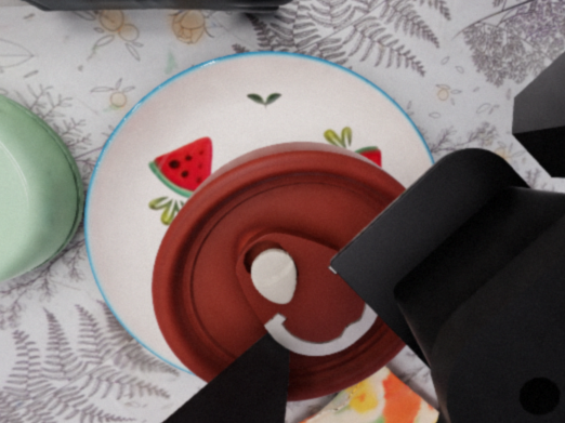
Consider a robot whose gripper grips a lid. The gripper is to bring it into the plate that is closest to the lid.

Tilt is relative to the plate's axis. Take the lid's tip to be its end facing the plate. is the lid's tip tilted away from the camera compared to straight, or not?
no

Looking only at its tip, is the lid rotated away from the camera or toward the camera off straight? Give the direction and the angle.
Toward the camera, 3.7°

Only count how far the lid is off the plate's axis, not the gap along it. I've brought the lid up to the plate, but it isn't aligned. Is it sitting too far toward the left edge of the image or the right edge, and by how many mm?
The right edge, 9.4 mm

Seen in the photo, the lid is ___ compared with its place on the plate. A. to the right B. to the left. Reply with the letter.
A

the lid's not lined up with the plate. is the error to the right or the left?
to the right
